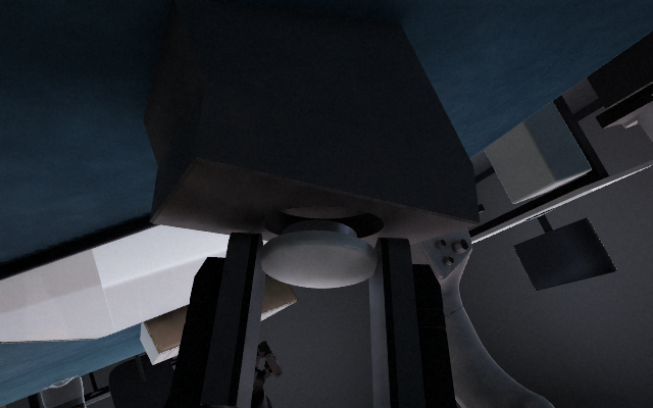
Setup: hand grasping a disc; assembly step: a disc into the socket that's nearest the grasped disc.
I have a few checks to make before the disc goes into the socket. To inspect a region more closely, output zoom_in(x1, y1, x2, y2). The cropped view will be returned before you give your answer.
zoom_in(200, 100, 410, 310)
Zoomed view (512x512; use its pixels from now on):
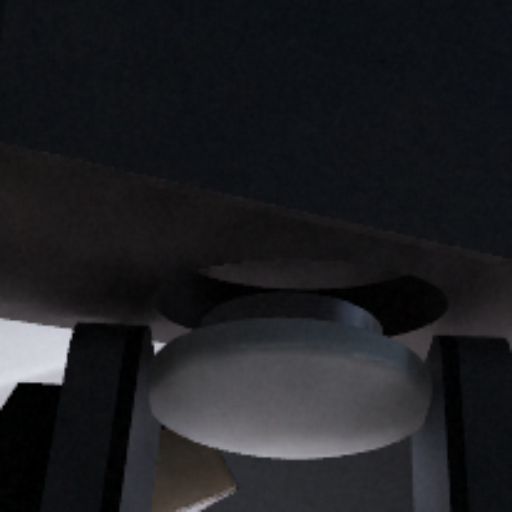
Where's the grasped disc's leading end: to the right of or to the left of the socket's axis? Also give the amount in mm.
0.9 mm left
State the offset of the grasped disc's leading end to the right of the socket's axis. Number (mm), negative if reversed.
-0.9
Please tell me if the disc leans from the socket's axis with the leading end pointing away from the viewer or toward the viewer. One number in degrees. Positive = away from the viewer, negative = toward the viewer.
11
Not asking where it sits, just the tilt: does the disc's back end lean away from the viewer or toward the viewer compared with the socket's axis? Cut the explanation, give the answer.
Toward
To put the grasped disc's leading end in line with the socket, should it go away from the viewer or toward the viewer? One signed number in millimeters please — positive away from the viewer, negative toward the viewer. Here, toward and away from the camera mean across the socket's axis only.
-0.4
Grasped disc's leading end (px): [291, 335]
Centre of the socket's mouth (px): [300, 307]
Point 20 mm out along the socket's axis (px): [297, 502]
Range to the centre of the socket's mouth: 11.1 cm
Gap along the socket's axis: 2.9 mm
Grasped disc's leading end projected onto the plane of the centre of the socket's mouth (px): [291, 308]
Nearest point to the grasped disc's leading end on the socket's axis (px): [300, 334]
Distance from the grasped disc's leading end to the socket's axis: 1.0 mm
